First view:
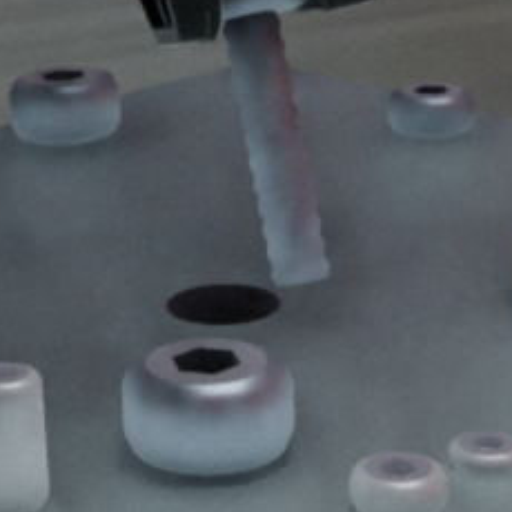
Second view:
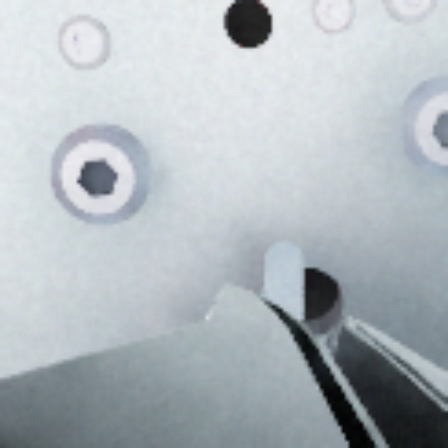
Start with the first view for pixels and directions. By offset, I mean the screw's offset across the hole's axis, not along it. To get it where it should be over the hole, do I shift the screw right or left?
left
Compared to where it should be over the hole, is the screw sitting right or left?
right
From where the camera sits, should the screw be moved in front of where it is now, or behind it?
behind
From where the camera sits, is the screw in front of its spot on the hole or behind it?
in front
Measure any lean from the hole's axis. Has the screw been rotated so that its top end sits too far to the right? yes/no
no
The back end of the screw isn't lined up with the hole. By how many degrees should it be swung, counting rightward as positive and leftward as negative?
+10°
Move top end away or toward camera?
toward
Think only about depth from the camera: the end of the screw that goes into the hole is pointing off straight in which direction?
Toward the camera
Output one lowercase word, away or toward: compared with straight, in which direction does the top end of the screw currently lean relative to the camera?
away
